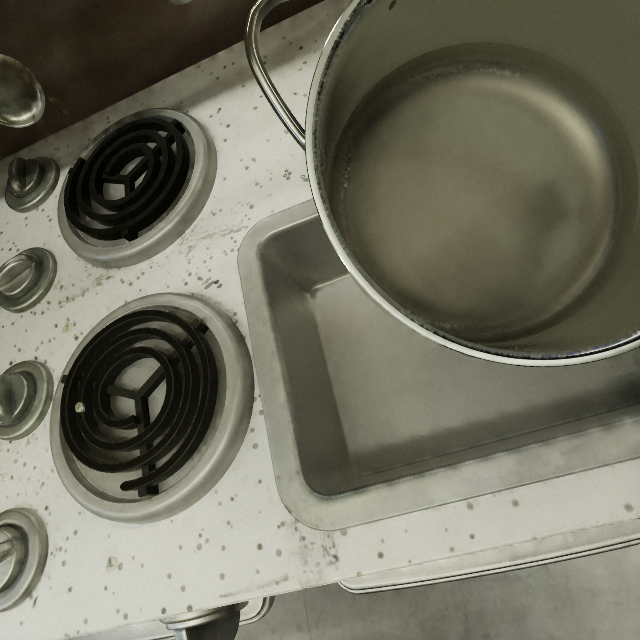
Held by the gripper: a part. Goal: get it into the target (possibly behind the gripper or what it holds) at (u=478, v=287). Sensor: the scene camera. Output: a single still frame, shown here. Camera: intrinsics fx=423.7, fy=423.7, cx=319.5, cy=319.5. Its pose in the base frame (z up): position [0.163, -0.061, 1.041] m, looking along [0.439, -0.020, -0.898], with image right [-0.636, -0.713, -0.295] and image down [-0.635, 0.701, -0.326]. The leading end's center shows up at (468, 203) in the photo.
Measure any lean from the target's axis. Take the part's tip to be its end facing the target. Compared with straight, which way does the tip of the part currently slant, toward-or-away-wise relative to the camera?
Away from the camera
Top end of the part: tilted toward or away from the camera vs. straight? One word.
toward
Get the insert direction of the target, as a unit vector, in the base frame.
[0.00, 0.00, -1.00]
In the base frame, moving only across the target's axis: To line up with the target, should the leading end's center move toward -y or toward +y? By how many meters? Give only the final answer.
+y, 0.0082 m
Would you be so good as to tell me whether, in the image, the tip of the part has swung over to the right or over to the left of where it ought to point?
It has swung 17° over to the left.
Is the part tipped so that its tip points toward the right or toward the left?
Its tip points toward the left.
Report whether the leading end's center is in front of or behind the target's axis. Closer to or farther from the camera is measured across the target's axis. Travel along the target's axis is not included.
behind
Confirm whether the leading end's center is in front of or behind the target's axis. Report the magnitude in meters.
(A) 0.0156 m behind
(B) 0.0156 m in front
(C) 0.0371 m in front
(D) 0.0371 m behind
A
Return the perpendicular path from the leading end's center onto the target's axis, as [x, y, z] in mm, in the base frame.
[-14.8, 8.2, 0.0]
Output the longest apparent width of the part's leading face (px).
250 px
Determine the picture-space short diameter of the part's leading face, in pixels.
242 px
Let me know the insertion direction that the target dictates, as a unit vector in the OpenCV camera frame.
[0.30, 0.33, 0.90]
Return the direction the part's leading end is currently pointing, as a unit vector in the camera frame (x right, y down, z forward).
[0.03, 0.05, 1.00]
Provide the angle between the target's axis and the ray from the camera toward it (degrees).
23°
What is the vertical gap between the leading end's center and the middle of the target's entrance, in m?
0.0526 m
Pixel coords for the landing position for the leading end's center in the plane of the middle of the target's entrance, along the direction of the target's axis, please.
(466, 260)
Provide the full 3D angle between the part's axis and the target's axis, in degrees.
23°
